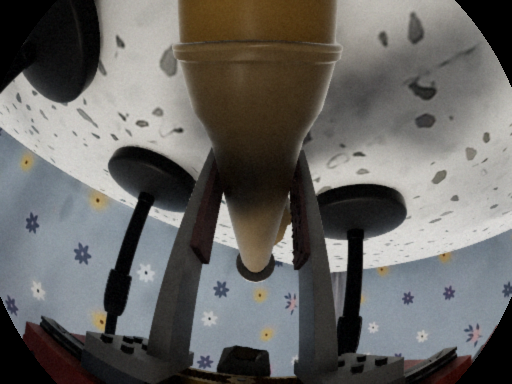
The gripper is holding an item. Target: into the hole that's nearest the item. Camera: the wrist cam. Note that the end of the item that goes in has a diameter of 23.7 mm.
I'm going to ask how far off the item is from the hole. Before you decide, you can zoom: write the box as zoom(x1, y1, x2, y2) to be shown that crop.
zoom(200, 210, 300, 310)
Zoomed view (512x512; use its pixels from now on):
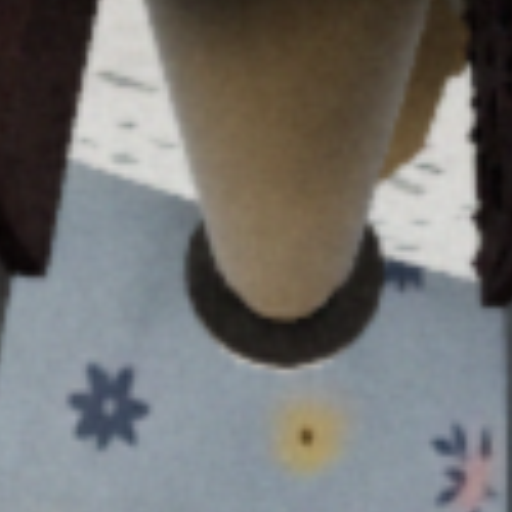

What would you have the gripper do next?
Tilt the item's back end 9.0° down in the image, pivoting on its leading end. Shift the item 0.7 mm up in the image. Then guide it straight in.
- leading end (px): [284, 272]
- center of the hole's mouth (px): [285, 270]
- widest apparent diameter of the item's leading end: 104 px
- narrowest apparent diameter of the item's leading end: 96 px
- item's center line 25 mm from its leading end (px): [285, 234]
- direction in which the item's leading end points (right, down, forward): [-0.01, 0.63, 0.78]
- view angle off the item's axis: 17.4°
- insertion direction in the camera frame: [-0.01, 0.50, 0.87]

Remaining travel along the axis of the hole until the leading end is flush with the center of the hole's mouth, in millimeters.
Can't tell exactly when looking along the axis: probably 0 to 16 mm. A side view would settle it.
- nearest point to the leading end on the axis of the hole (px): [285, 269]
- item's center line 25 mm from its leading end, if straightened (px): [285, 253]
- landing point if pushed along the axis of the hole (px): [284, 273]
